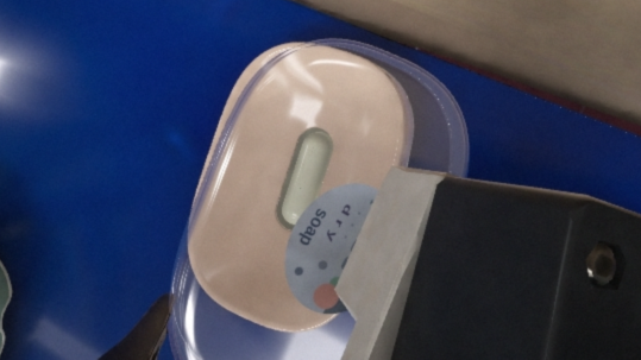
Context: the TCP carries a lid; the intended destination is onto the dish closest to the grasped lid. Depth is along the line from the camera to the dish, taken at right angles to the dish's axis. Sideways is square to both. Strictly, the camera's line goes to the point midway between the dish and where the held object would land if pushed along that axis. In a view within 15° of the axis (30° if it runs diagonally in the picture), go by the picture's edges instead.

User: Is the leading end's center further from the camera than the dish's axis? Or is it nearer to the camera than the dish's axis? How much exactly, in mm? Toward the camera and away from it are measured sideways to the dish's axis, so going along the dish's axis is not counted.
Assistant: 15.9 mm nearer
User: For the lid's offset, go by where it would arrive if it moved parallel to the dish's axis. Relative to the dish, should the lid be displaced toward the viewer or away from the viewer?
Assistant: Away from the viewer
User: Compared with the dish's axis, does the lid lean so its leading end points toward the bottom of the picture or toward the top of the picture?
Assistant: Up
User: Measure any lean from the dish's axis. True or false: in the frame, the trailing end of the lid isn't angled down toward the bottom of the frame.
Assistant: False
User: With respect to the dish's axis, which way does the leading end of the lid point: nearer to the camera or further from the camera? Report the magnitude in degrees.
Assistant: 22 degrees further
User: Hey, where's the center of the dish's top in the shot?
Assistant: x=292, y=182
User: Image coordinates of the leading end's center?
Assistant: x=323, y=215
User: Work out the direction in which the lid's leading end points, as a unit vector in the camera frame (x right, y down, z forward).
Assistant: [-0.26, 0.01, 0.97]
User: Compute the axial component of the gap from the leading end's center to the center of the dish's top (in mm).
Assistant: 25.0
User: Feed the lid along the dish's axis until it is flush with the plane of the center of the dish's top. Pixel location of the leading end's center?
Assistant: x=337, y=206
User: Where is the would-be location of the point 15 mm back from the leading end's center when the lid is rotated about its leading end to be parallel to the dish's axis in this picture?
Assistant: x=313, y=222
